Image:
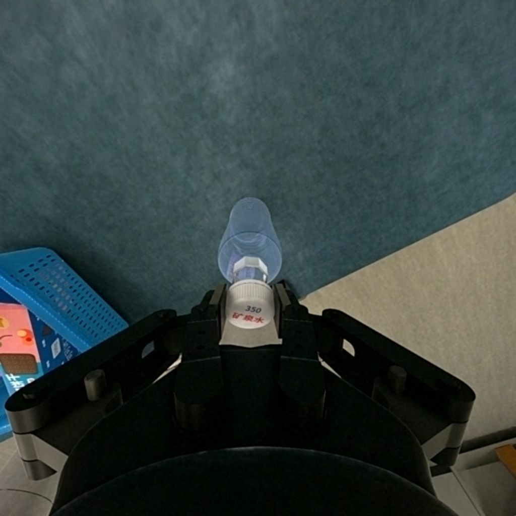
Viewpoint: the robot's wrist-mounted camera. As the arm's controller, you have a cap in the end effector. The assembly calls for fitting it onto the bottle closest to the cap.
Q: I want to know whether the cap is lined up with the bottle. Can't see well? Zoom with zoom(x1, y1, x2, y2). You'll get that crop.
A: zoom(190, 240, 290, 340)
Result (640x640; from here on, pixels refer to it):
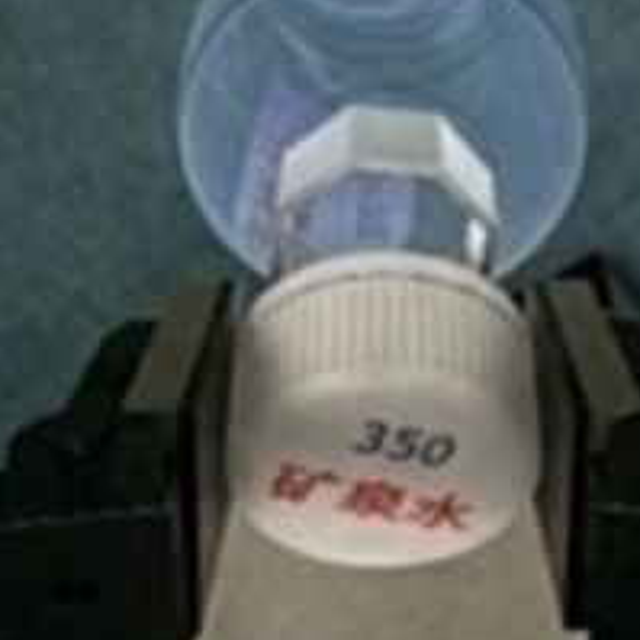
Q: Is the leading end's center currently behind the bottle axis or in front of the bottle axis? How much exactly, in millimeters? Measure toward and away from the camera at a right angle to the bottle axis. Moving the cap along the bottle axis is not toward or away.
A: behind, 7 mm
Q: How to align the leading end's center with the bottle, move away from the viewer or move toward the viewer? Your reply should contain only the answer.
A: toward
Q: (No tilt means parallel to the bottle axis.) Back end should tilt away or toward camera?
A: toward
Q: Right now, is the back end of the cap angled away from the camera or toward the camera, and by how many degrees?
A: Away from the camera, 11.8 degrees
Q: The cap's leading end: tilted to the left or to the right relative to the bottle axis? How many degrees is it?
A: left, 0.2°
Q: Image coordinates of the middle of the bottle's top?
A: (383, 257)
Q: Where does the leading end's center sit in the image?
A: (383, 355)
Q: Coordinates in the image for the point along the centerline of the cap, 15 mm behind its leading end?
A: (384, 466)
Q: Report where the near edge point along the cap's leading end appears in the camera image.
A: (384, 249)
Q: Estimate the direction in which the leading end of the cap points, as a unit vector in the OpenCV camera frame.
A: [-0.03, -0.62, 0.78]
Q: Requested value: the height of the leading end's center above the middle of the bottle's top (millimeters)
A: 10 mm
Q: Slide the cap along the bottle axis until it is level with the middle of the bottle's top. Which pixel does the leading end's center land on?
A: (384, 304)
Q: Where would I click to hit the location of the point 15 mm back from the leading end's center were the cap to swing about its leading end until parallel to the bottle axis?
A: (383, 445)
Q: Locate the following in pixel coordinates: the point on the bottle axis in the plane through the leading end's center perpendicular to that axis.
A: (382, 306)
